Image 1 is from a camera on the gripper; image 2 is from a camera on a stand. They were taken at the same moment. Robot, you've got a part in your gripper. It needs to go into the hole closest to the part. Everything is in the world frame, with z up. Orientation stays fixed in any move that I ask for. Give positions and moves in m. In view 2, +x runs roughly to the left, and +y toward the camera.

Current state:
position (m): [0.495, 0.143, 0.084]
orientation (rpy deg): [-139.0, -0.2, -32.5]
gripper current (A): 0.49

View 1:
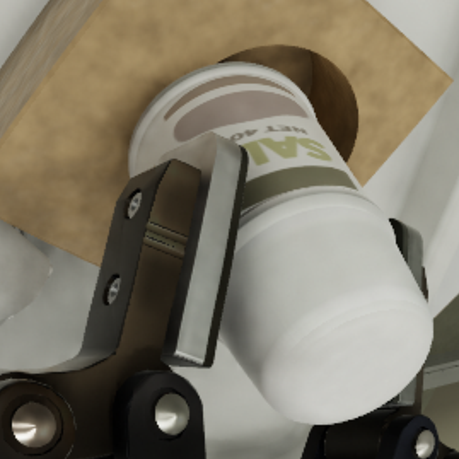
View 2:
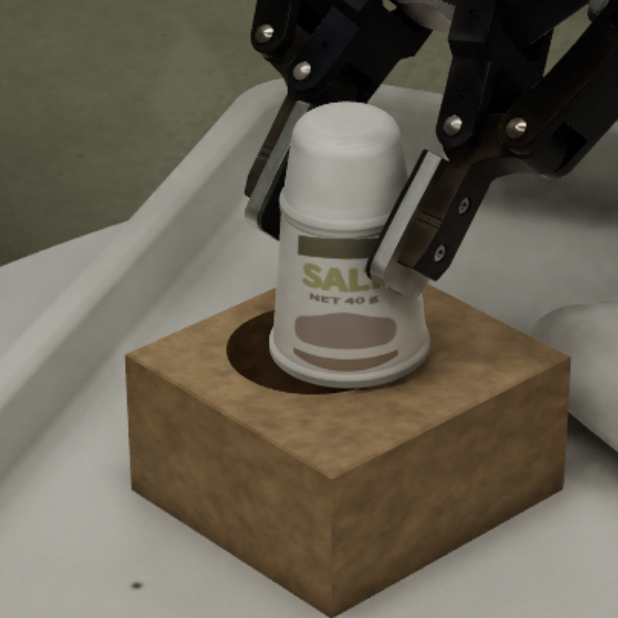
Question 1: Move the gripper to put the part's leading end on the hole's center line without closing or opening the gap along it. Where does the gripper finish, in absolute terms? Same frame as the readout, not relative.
[0.505, 0.144, 0.084]
